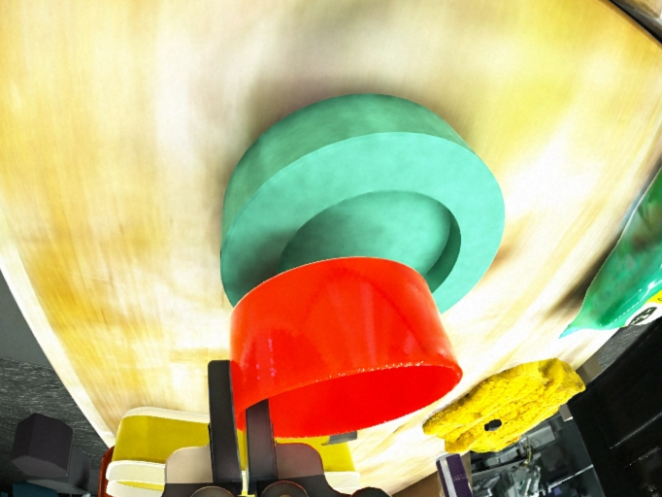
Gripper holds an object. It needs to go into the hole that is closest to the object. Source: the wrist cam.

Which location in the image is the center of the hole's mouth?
(372, 269)
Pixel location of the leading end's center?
(330, 317)
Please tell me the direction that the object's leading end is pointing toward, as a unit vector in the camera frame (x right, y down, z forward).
[-0.13, -0.74, 0.66]
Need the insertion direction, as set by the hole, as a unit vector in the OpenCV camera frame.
[-0.11, -0.66, 0.75]
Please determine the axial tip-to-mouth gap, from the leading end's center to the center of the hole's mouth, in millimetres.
21.8 mm
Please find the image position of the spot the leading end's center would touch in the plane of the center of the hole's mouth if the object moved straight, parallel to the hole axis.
(320, 272)
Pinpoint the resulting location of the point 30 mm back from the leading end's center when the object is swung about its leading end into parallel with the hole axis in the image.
(346, 393)
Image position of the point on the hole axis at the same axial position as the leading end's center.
(387, 312)
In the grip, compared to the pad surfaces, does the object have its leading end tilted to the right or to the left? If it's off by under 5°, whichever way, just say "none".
none
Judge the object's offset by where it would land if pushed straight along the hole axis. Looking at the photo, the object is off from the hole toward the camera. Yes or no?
Yes
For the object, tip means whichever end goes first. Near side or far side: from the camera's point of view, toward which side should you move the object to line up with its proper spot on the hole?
Far side
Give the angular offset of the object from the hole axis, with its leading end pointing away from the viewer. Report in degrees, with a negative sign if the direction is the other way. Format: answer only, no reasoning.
-6.7
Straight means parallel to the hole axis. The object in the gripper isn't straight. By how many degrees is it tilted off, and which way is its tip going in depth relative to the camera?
6.7°, tip toward the camera
